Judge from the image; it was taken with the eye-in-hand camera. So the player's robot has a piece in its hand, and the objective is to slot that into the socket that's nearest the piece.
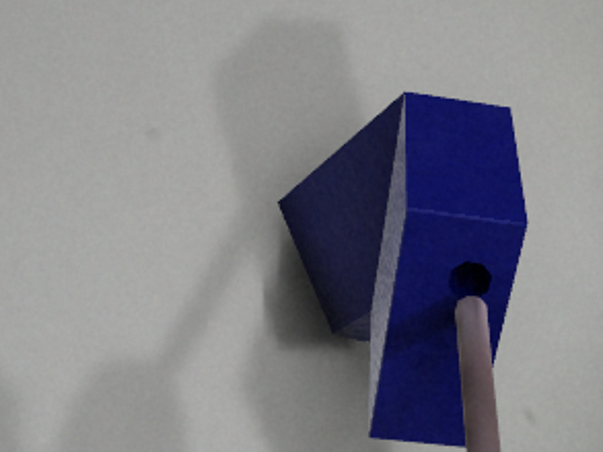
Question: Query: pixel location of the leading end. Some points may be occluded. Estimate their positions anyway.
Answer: (470, 307)

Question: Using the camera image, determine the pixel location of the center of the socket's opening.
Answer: (470, 280)

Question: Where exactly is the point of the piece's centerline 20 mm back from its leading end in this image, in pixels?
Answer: (478, 405)

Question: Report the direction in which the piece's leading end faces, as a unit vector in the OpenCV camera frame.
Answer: [-0.08, -0.75, 0.66]

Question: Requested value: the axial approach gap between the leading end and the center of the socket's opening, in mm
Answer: 2.4 mm

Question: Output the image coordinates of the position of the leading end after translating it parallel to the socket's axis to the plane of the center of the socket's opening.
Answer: (470, 298)

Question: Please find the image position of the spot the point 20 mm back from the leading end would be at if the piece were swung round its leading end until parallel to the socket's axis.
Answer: (477, 394)

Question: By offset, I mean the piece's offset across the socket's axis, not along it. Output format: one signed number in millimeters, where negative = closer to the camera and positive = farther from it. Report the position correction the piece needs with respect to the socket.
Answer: -3.2

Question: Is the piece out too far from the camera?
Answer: Yes

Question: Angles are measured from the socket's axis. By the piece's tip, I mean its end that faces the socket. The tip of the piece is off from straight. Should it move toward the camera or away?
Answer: away

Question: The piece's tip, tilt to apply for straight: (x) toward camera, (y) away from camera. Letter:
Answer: y

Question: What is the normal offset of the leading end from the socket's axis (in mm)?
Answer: 3.2 mm
